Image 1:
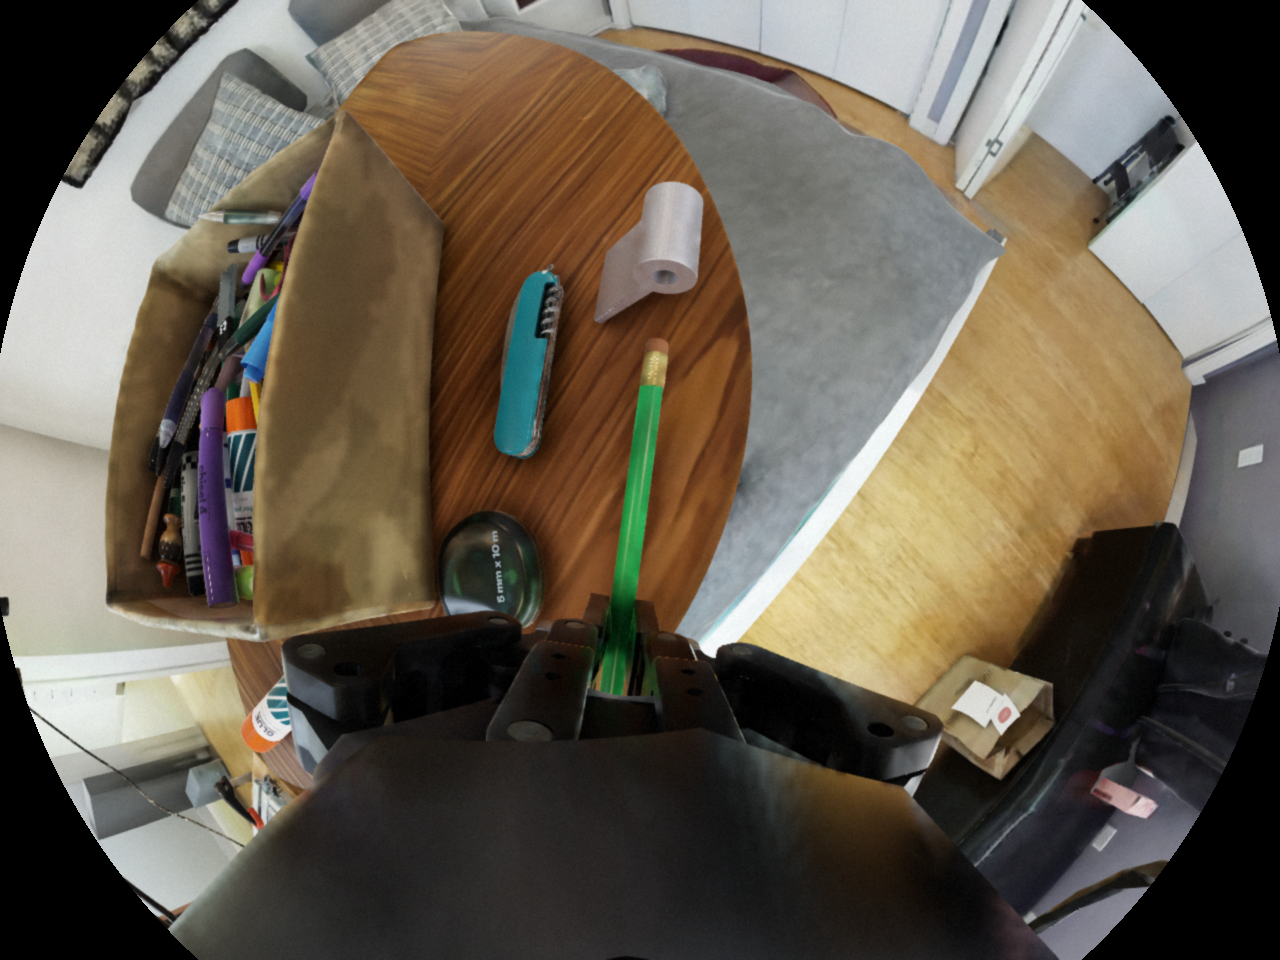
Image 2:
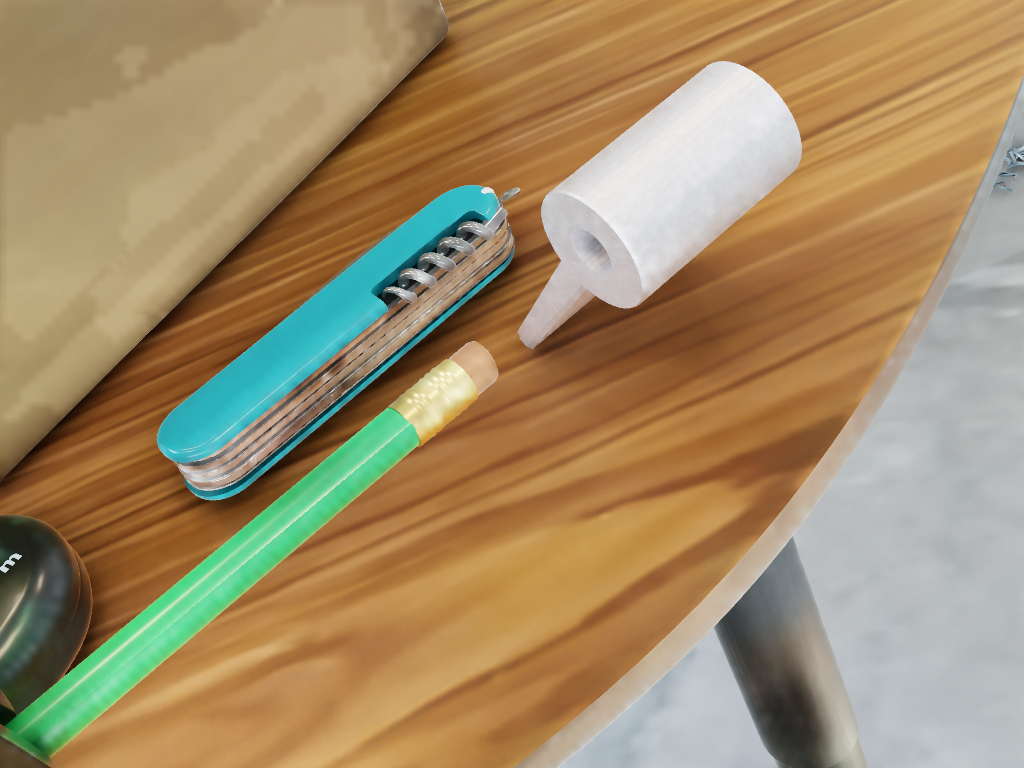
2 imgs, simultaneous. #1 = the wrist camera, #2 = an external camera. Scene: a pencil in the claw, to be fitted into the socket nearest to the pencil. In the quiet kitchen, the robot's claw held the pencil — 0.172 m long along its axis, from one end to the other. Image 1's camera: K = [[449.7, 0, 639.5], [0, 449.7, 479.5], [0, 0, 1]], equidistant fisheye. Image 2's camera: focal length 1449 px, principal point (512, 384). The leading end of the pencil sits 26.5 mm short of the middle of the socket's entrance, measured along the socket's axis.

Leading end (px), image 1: (657, 341)
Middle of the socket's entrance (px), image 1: (664, 277)
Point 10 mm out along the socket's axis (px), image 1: (662, 298)
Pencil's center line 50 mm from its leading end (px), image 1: (640, 472)
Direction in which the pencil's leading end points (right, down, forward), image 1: [0.13, -0.99, 0.11]
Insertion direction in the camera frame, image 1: [0.12, -0.98, 0.12]
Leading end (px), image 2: (487, 357)
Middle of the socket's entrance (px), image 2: (590, 251)
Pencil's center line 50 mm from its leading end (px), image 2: (262, 547)
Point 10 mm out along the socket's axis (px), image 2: (550, 285)
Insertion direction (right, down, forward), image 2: [0.72, -0.61, 0.33]
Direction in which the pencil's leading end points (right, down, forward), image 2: [0.72, -0.62, 0.32]
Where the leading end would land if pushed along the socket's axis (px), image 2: (594, 266)
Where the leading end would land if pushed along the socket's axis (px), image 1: (665, 282)
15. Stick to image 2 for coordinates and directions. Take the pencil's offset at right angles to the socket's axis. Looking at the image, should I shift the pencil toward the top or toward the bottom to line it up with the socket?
Shift it toward the top of the image.
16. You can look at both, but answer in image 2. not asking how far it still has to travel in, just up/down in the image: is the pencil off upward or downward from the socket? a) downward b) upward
a
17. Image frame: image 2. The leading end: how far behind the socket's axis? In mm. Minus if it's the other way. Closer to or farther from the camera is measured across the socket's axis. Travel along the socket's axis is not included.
2.7
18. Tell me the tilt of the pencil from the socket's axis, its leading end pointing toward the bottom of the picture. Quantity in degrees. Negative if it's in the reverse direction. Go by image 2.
0
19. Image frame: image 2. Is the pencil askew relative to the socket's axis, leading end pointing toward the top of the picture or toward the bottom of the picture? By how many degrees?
0°
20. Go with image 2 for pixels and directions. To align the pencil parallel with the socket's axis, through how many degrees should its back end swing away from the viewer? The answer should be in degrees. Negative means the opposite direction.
-1
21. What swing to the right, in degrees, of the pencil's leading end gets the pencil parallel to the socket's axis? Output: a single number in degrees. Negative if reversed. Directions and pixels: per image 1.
0
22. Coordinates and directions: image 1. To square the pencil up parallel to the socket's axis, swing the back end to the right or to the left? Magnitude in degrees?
0°
